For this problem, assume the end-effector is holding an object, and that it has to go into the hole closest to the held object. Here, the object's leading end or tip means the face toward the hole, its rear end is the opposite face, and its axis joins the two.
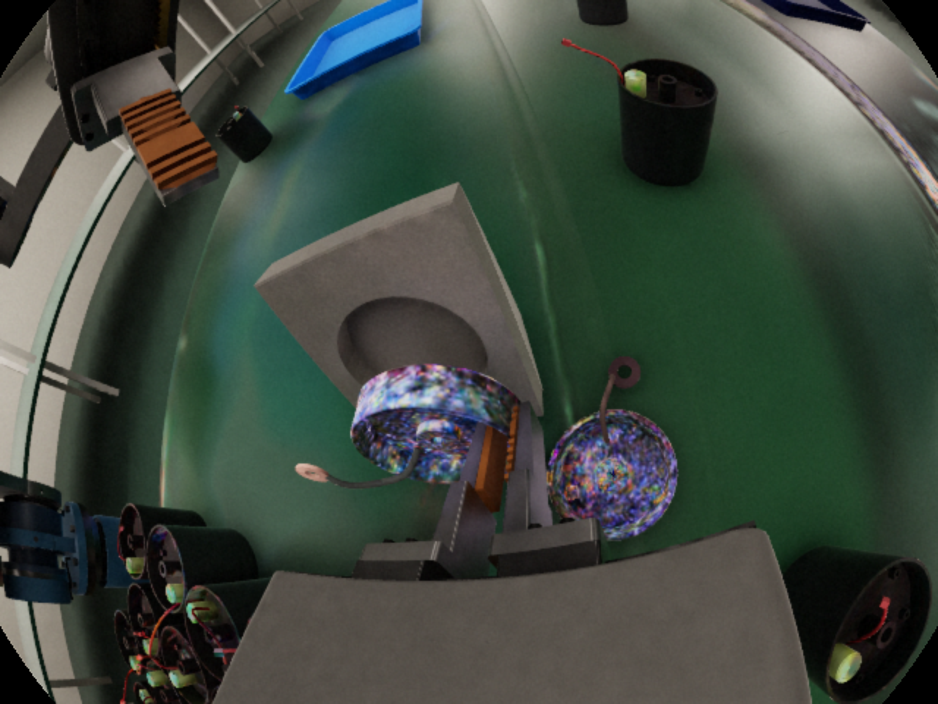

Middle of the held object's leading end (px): (441, 413)
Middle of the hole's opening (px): (410, 359)
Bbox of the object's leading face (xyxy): [361, 361, 523, 449]
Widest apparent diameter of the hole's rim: 153 px
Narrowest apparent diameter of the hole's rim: 106 px
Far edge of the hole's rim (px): (403, 404)
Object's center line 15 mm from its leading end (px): (437, 443)
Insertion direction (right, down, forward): [0.08, -0.70, 0.71]
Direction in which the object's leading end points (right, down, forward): [0.06, -0.75, 0.66]
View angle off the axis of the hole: 47°
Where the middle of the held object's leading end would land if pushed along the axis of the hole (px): (450, 359)
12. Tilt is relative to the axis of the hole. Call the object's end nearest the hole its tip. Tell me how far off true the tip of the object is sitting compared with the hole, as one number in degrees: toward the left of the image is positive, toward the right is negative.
2°
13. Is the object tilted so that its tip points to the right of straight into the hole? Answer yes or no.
no
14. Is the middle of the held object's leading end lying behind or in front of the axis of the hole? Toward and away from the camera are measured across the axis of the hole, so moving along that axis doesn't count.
In front
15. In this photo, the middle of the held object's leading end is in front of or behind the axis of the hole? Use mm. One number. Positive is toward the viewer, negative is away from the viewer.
6.5
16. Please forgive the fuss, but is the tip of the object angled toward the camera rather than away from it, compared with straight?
Yes
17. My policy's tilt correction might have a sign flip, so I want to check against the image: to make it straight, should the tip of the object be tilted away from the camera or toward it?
The tip should be tilted away from the camera.
